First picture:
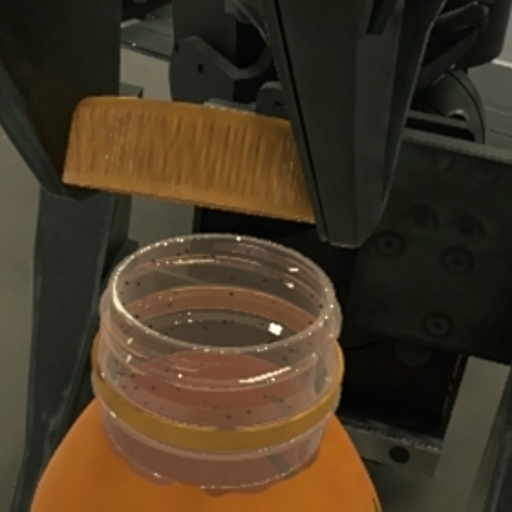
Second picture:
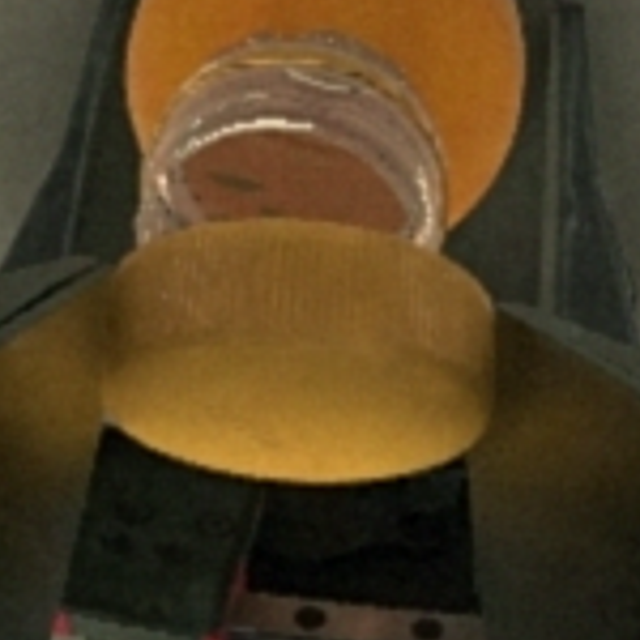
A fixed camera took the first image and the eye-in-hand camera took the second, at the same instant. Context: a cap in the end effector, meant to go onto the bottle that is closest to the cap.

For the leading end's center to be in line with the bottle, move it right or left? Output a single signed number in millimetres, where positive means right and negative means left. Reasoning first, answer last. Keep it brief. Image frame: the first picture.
Leading end at (201, 203), bottle at (221, 287)
Gap along the axis ≈ 13.5 mm
Pushed straight on, it lands at (197, 283)
Its miss has a component of 24.6 px left
Scale that way ≈ 6.58 px/mm
Offset = 24.6 / 6.58 = 3.7 mm
=> +3.7
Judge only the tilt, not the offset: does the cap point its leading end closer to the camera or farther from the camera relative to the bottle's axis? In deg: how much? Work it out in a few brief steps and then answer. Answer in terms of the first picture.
If it were straight, the cap would be seen about 63° from end-on
It's seen about 91° from end-on
Its back end leans 91 - 63 = 28° farther from the camera, so its leading end points closer to the camera
=> 28° closer
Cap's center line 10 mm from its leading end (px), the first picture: (211, 135)
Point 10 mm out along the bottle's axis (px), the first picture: (225, 229)
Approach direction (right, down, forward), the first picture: [-0.03, 0.85, 0.53]
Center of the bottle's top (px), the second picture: (280, 252)
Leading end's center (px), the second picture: (299, 318)
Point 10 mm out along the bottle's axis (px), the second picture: (268, 299)
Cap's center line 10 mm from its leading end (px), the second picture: (292, 406)
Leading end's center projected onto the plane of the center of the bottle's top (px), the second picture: (312, 252)
